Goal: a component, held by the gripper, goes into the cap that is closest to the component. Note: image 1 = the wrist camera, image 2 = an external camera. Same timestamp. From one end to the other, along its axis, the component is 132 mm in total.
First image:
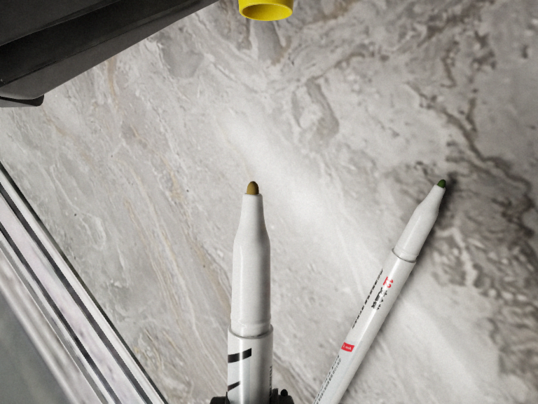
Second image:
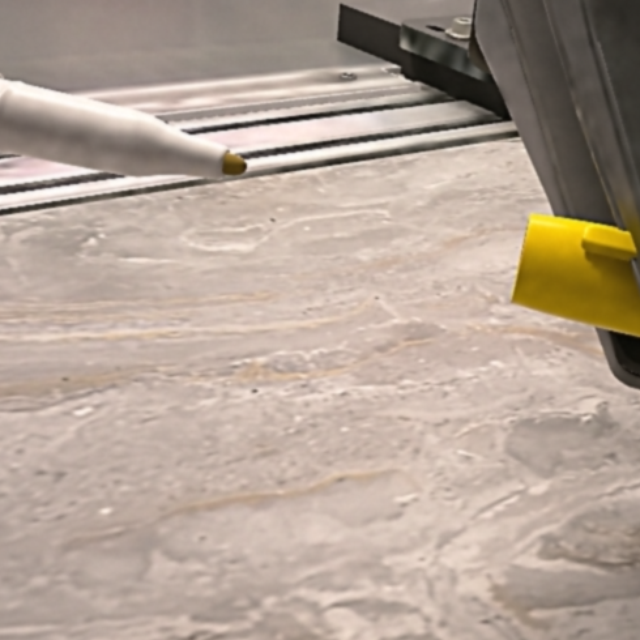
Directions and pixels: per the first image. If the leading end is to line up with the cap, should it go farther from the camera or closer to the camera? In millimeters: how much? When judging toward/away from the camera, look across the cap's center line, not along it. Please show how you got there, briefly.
The first image: leading end at (252, 180), cap at (266, 12)
The second image: leading end at (247, 168), cap at (520, 258)
Let g be the gap along the axis, d the offset away from the first image's camera, and s the offset to the right in the first image
s ≈ -2.5 mm
In the first image it looks 31.6 mm out along the axis: 0.95 g + 0.3 d = 31.6
In the second image it looks -3.5 mm across the axis (down is positive): 0.58 d + 0.81 s = -3.5
Solving: g = 34.1 mm, d = -2.5 mm
=> farther, 2.5 mm

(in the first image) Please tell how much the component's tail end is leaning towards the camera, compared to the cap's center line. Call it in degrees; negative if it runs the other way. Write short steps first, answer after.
Leading end at (252, 180)
30 mm back along its center line: (250, 317)
If it were straight, that would be at (252, 318)
The difference has a component of 1.1 px farther from the camera
At about 1.93 px/mm, that's 1.1 / 1.93 = 0.6 mm
Its tail end leans asin(0.6 / 30) = 1° that way, so its leading end points closer to the camera
=> -1

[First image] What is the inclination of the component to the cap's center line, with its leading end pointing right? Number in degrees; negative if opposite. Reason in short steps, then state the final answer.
Leading end at (252, 180)
30 mm back along its center line: (250, 317)
If it were straight, that would be at (252, 318)
The difference has a component of 1.6 px left
At about 4.58 px/mm, that's 1.6 / 4.58 = 0.3 mm
Its tail end leans asin(0.3 / 30) = 1° that way, so its leading end points right
=> 1
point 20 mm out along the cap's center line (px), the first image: (265, 113)
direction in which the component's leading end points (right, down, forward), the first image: [0.02, -0.99, -0.15]
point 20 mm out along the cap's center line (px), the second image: (355, 222)
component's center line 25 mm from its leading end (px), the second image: (47, 125)
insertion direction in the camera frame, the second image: [0.98, 0.21, -0.06]
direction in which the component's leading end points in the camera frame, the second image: [0.97, 0.21, -0.08]
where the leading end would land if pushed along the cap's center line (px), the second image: (526, 229)
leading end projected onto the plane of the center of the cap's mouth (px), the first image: (253, 7)

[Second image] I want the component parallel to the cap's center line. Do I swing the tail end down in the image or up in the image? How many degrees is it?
0°
